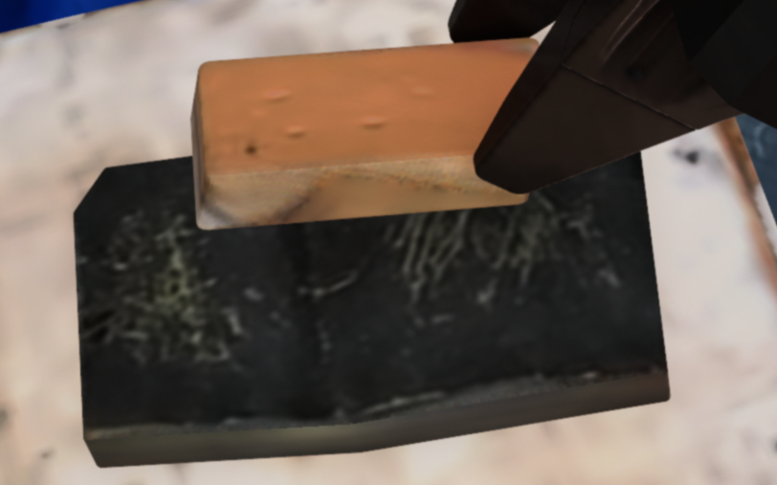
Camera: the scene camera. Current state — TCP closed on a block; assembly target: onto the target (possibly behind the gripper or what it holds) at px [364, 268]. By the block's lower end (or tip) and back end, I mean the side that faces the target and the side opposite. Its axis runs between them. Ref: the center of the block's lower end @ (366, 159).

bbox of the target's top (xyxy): [70, 92, 686, 460]
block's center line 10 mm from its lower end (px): (363, 114)
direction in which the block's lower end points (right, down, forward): [0.02, 0.77, 0.64]
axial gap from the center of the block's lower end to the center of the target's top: 20 mm
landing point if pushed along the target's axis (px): (379, 229)
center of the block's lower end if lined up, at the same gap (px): (350, 198)
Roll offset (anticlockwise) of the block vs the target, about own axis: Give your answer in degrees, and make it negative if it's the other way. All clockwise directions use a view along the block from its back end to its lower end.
+1
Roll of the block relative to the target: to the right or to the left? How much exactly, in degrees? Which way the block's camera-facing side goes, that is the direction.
right, 1°
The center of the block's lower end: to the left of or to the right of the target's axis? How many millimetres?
right, 4 mm
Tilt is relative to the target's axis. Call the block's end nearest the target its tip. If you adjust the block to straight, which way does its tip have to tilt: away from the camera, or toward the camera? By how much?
Away from the camera, 10 degrees
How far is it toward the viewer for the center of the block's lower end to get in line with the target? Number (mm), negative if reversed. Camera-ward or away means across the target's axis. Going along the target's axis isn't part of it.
+9
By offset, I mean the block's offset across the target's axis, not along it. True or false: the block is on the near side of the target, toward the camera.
False
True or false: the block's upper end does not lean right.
false
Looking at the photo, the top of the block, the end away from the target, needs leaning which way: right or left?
left
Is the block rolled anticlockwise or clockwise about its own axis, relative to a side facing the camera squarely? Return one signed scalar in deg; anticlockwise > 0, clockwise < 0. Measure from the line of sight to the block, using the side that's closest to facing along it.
+3
